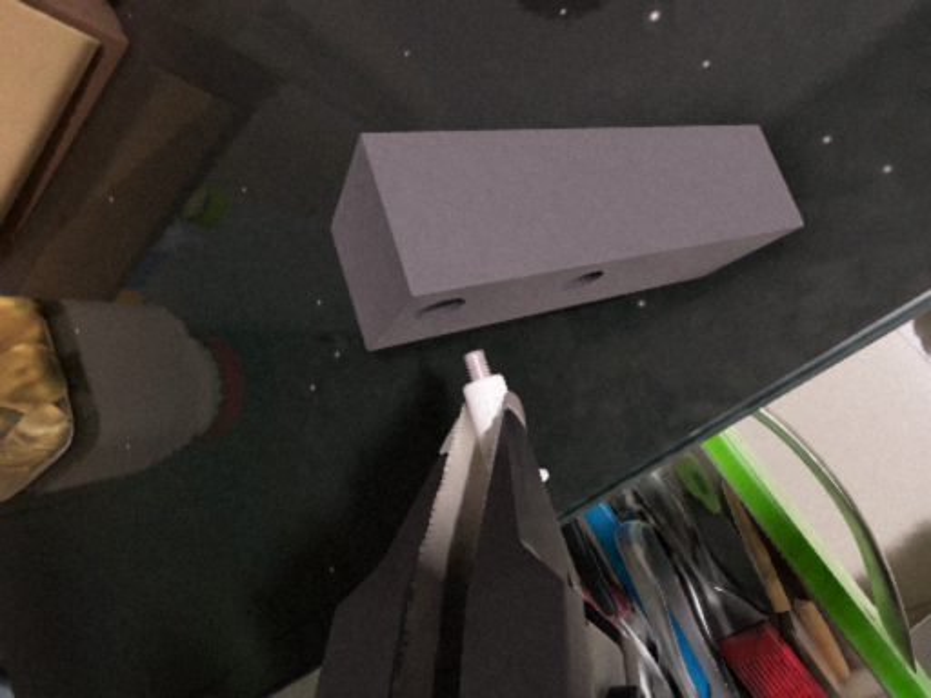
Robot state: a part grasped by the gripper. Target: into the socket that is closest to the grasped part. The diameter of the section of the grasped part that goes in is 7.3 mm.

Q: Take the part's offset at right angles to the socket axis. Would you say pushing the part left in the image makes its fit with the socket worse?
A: No
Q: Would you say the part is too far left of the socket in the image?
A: No
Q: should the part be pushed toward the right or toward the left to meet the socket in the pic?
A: toward the left
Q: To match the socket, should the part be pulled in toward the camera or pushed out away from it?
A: Pulled in
